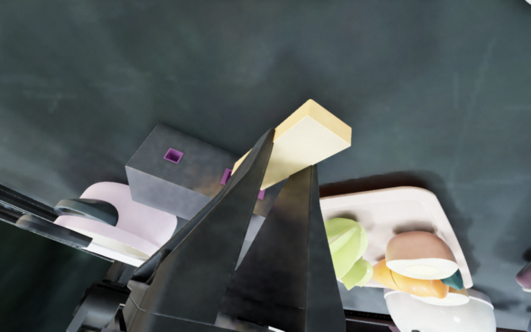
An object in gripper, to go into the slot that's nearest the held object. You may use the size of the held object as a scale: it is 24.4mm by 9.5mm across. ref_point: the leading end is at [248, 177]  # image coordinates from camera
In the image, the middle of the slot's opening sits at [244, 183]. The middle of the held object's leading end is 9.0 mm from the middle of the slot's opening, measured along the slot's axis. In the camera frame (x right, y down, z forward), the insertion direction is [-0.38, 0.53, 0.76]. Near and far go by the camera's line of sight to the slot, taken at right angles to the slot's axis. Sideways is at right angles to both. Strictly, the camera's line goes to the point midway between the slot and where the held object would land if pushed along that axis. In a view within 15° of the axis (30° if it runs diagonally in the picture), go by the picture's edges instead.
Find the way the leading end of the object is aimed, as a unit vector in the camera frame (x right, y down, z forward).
[-0.51, 0.34, 0.79]

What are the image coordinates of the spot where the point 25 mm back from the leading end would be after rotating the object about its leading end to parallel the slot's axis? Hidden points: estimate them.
[261, 156]

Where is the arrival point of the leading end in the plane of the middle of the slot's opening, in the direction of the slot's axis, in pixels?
[244, 183]

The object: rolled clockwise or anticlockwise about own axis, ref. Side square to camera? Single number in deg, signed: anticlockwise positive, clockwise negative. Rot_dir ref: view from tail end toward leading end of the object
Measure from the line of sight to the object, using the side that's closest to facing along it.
35

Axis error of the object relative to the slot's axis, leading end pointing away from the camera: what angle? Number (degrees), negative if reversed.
5

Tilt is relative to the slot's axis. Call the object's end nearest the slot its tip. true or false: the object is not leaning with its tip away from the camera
false

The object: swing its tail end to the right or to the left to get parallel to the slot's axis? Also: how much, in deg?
12 degrees left

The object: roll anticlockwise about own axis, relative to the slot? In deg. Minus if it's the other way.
2
